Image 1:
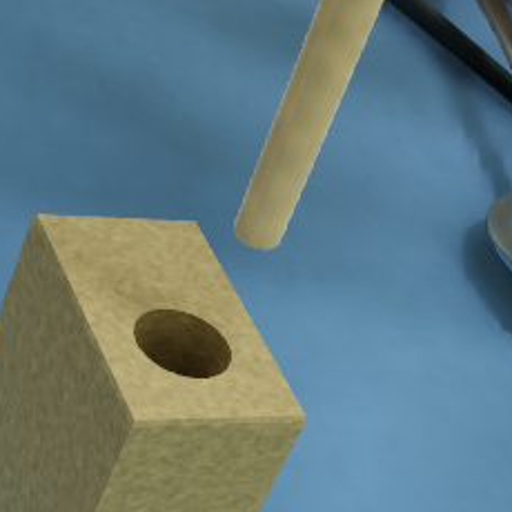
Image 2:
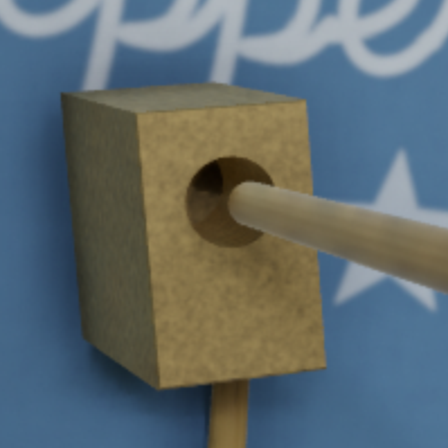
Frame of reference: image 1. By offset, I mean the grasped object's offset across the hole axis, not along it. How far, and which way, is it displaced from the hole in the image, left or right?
2.0 mm right

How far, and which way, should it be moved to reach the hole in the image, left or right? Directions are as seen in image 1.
2.0 mm left

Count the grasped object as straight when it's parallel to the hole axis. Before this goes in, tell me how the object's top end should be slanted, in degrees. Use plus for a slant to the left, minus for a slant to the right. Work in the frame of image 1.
-1.7°

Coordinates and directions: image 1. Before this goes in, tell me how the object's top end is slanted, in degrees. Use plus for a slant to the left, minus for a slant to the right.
+1.7°

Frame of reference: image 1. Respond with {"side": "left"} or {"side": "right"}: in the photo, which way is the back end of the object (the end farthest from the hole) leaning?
{"side": "left"}
